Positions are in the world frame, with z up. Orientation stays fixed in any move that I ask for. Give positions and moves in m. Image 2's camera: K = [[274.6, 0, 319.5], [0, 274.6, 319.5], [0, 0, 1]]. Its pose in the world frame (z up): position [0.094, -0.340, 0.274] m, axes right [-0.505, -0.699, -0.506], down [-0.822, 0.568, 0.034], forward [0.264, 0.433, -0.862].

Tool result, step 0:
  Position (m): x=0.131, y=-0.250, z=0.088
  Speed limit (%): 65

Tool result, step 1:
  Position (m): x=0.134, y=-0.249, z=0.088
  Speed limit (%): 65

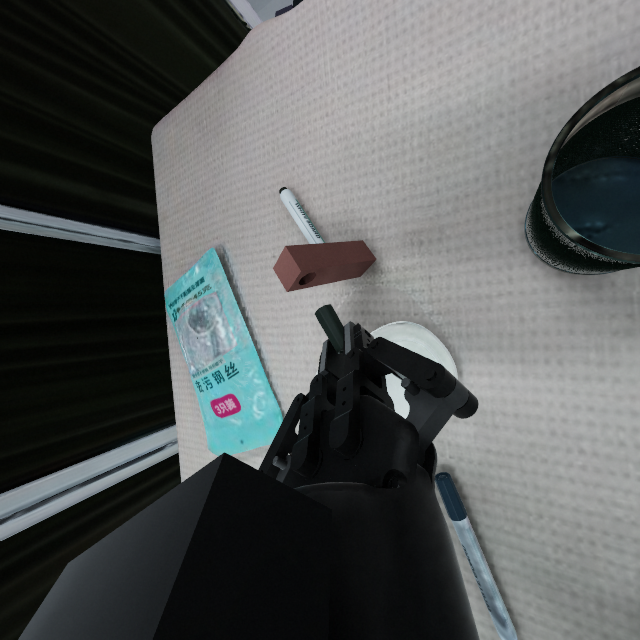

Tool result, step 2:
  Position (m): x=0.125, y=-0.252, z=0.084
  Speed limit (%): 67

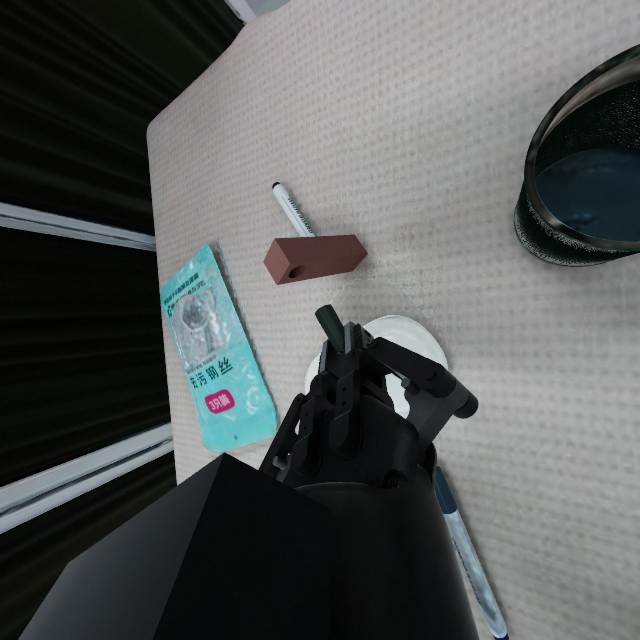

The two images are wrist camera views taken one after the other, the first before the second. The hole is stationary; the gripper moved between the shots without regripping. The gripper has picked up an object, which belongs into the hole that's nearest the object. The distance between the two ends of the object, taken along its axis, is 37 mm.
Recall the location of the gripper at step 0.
x=0.131, y=-0.250, z=0.088

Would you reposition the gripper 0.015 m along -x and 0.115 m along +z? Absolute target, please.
x=0.110, y=-0.252, z=0.199
